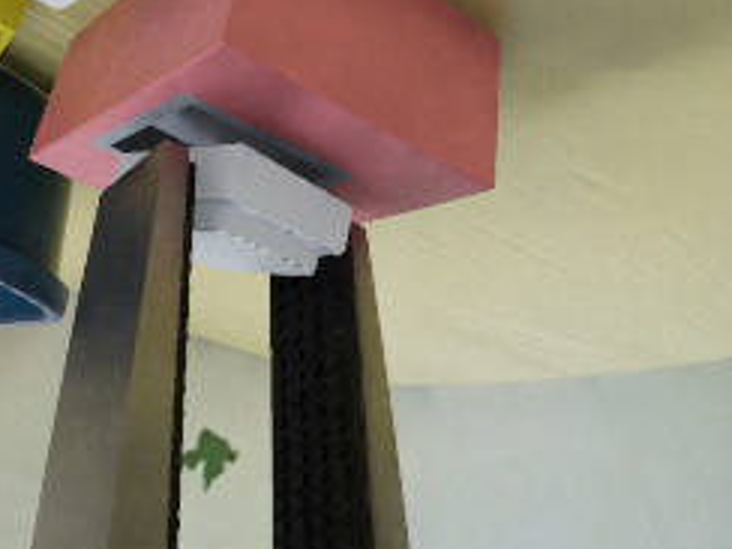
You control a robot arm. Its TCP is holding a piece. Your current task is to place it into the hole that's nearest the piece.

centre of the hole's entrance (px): [217, 161]
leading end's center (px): [236, 181]
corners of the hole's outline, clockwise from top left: [107, 146], [190, 104], [335, 175], [237, 204]
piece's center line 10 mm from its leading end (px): [223, 232]
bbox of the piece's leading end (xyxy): [120, 142, 353, 210]
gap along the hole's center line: 5 mm
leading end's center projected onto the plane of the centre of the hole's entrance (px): [241, 158]
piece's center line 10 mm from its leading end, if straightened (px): [225, 231]

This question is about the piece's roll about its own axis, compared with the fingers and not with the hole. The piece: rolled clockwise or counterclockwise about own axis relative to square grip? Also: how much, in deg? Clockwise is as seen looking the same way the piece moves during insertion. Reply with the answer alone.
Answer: clockwise, 12 degrees

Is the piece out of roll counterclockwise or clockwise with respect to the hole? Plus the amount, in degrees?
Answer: clockwise, 13 degrees

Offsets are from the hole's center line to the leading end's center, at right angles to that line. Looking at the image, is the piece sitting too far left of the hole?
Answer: No

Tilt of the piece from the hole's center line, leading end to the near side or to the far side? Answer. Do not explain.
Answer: near side
